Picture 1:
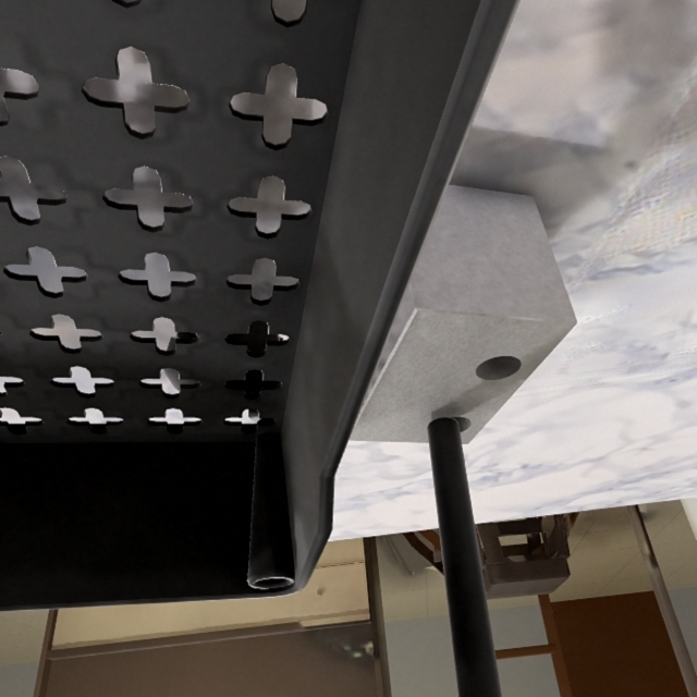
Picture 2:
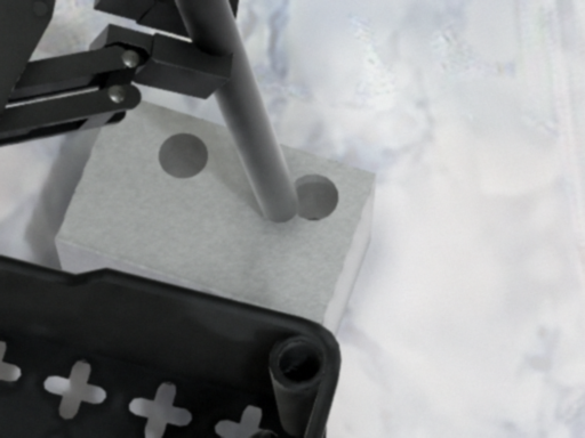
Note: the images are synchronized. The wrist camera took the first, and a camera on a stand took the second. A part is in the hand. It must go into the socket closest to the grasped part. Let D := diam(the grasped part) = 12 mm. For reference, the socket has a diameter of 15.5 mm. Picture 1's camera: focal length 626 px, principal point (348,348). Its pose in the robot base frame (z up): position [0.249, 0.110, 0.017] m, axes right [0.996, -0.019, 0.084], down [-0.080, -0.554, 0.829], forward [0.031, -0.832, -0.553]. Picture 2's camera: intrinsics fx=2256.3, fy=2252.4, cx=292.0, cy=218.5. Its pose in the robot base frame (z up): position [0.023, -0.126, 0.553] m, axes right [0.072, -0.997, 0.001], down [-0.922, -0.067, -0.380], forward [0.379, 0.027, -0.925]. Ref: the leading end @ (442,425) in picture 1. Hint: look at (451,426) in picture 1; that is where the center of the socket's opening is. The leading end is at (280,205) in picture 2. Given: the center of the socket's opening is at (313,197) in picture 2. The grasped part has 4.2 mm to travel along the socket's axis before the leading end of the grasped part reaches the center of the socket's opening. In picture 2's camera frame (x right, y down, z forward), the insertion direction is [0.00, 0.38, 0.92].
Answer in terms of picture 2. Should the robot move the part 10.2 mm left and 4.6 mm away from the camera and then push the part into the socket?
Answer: Not yet. That move goes the wrong way. Swing the part's tail end 7.0° right and 3.2° away from the camera, pivoting on its leading end. Shift the part 10.2 mm right and 4.6 mm away from the camera. Then push it straight in.
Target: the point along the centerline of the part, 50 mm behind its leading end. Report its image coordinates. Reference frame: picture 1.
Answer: (460,554)
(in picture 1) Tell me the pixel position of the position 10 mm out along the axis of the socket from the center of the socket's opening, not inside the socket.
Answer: (456,449)
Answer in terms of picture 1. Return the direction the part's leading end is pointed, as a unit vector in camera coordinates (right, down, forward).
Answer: [-0.02, -0.76, 0.65]
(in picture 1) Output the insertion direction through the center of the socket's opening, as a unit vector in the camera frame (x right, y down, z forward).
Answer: [-0.08, -0.83, 0.55]
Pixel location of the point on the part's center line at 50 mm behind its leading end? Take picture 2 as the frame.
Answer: (258,147)
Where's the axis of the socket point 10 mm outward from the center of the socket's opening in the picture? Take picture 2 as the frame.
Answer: (313,184)
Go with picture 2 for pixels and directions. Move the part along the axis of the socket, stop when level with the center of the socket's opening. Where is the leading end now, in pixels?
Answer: (280,210)
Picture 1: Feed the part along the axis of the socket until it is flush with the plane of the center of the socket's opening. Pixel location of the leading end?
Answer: (440,415)
